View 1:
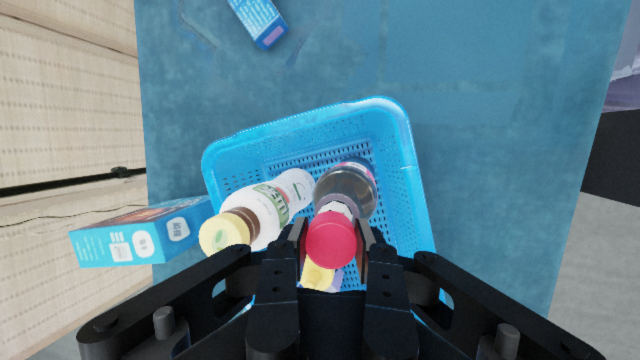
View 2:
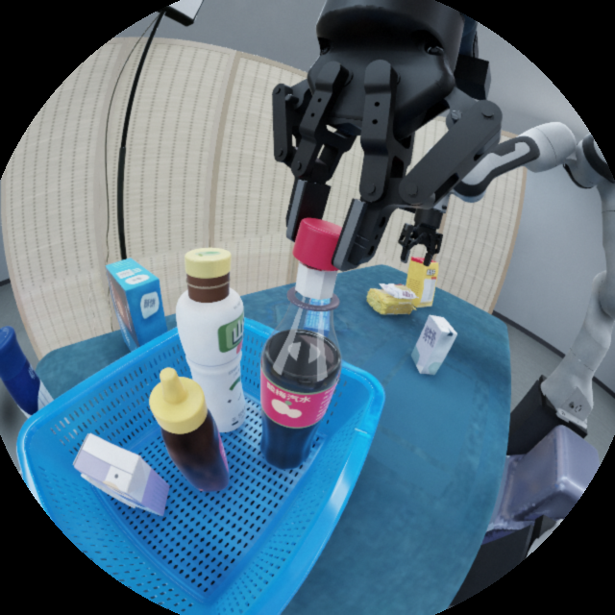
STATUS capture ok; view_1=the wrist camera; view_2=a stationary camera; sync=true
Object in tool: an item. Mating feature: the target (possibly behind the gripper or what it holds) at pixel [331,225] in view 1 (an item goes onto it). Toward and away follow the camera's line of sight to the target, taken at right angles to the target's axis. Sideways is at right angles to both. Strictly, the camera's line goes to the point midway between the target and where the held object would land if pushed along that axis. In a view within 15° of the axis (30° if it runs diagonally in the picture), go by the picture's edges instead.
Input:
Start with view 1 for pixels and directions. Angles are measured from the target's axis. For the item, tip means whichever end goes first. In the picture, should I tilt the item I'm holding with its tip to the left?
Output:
No
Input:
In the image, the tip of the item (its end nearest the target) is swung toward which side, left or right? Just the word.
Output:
left
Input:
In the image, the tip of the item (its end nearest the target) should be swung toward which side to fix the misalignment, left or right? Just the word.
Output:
right
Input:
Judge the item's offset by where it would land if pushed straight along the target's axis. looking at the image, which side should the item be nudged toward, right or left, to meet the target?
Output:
left
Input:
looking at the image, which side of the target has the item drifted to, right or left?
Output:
right
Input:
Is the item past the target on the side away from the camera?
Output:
Yes
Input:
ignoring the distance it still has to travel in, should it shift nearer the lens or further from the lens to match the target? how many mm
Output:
nearer the lens, 3.2 mm
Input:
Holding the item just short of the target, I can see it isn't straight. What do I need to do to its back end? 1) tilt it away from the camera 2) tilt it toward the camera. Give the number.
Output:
1
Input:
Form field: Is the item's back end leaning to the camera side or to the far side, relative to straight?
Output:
The back end leans 4° to the camera side.
